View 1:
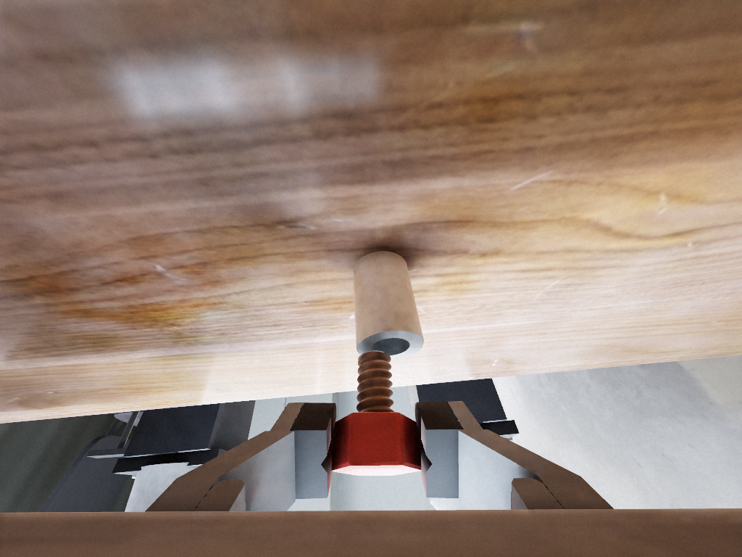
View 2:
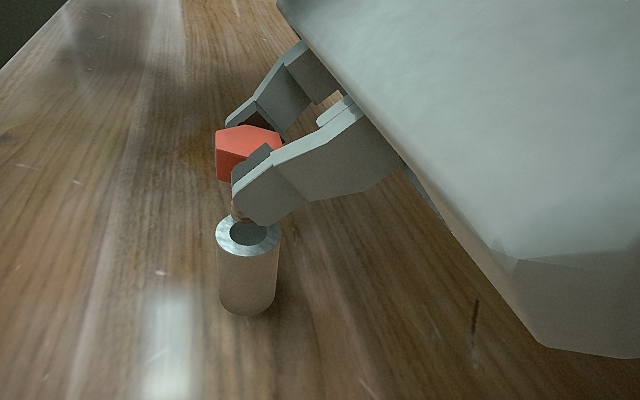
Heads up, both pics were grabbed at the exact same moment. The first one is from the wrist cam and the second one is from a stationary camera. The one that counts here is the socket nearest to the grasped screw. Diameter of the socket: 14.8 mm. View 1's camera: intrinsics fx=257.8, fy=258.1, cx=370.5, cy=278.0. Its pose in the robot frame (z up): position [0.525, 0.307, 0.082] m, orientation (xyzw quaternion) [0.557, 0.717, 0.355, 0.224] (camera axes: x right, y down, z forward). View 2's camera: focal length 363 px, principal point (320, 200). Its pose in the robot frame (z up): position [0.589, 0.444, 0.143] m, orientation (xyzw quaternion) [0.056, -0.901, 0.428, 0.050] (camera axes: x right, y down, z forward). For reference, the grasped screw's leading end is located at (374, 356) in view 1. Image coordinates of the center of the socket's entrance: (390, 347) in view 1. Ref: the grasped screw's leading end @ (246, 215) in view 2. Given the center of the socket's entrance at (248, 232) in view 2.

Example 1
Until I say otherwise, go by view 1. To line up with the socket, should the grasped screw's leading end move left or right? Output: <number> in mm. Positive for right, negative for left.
6

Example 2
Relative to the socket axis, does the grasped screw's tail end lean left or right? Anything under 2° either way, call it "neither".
Left

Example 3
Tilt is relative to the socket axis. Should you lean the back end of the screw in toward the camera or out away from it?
away

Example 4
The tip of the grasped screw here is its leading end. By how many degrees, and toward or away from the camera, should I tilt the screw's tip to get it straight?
2 degrees, toward the camera.
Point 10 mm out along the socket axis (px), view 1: (393, 373)
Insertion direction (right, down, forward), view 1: [-0.07, -0.76, 0.65]
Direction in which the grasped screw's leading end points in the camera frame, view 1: [0.00, -0.74, 0.67]
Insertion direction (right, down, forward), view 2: [-0.14, 0.76, 0.63]
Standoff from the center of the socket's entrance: 3 mm
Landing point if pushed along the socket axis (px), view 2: (246, 221)
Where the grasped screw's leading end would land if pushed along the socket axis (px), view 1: (373, 348)
